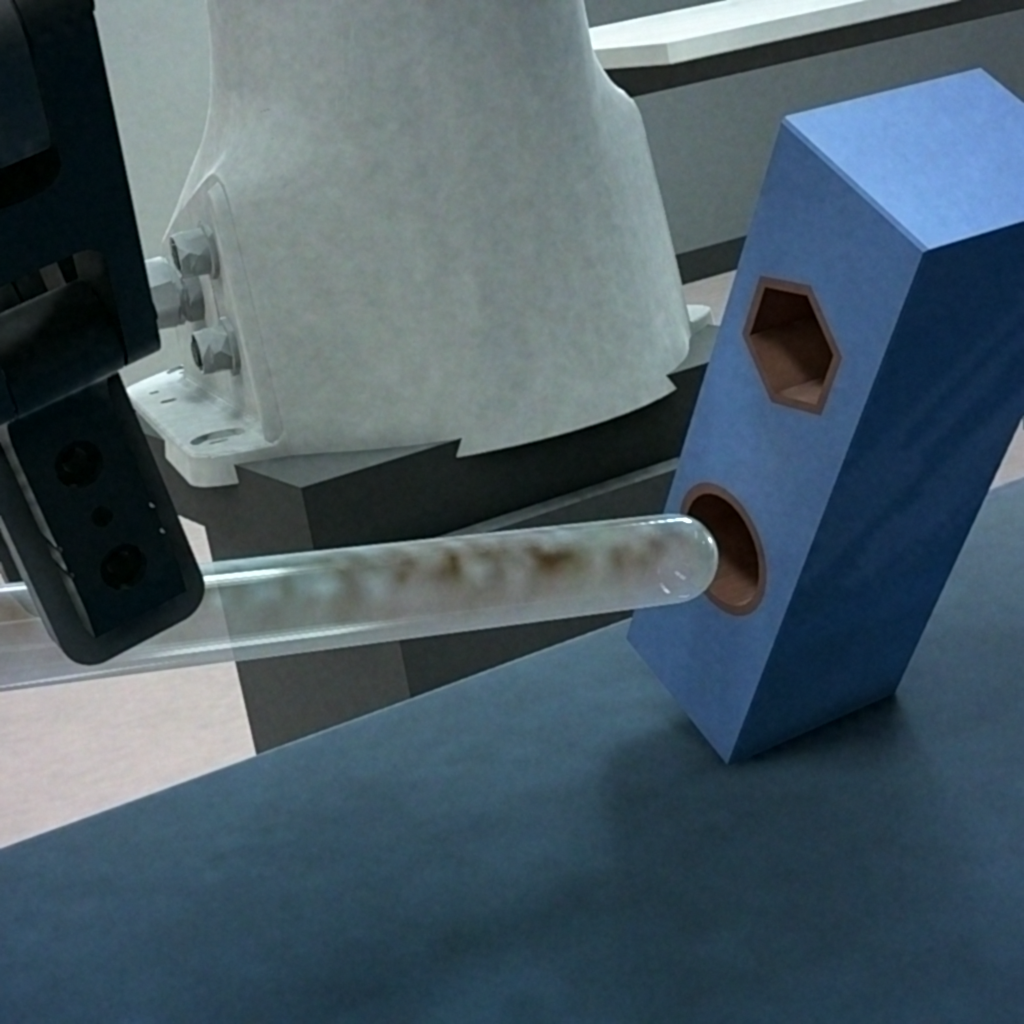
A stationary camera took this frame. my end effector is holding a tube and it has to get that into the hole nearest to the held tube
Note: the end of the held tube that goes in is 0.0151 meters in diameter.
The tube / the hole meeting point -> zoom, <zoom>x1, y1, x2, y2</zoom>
<zoom>410, 420, 960, 970</zoom>
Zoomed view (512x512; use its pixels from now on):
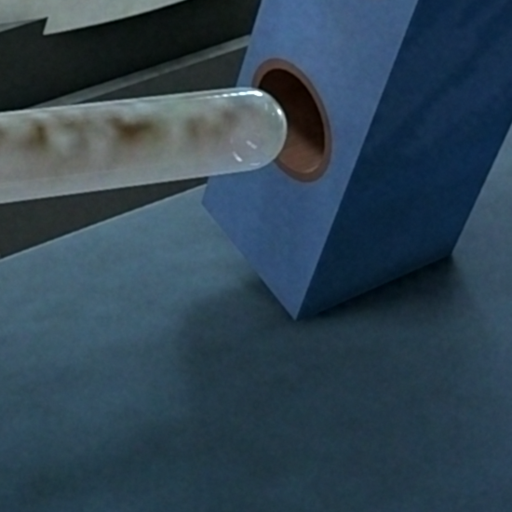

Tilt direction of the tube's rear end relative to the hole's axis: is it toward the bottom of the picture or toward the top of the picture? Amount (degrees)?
11.4° up

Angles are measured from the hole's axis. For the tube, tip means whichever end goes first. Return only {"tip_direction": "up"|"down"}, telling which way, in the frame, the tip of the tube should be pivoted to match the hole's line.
{"tip_direction": "up"}

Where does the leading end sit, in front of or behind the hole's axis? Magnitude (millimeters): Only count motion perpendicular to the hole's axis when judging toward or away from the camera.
5.2 mm in front

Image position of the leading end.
(279, 124)

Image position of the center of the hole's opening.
(290, 120)

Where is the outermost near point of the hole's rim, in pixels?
(319, 109)

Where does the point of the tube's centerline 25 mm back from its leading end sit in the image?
(163, 138)

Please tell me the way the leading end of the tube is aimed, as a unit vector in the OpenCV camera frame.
[0.87, -0.09, 0.48]

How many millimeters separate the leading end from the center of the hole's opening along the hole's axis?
6.1 mm

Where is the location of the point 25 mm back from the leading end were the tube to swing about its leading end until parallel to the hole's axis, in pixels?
(168, 166)

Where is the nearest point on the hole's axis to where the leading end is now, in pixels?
(264, 130)

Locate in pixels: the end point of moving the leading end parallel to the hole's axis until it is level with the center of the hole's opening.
(304, 115)
